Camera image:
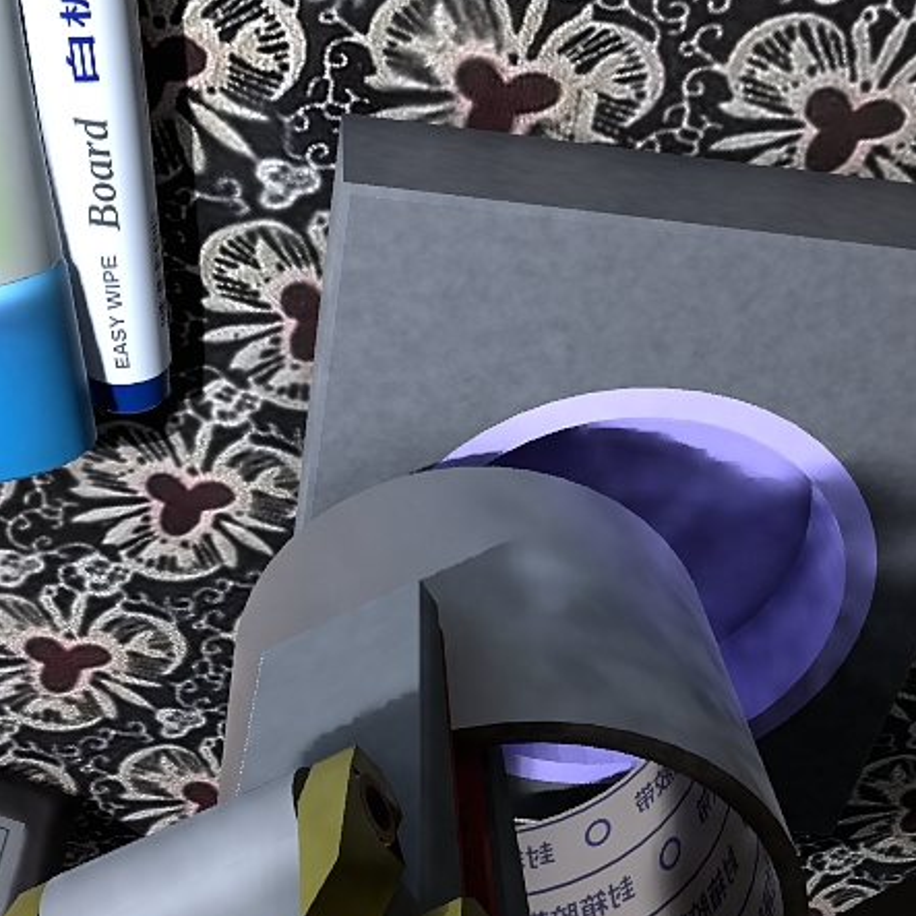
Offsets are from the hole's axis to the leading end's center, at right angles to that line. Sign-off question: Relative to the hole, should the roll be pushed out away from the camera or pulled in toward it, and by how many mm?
Out away from the camera, 5.4 mm
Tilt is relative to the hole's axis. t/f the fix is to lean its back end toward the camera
false
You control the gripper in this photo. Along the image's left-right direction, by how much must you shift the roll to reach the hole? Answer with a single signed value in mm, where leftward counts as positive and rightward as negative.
-26.5 mm
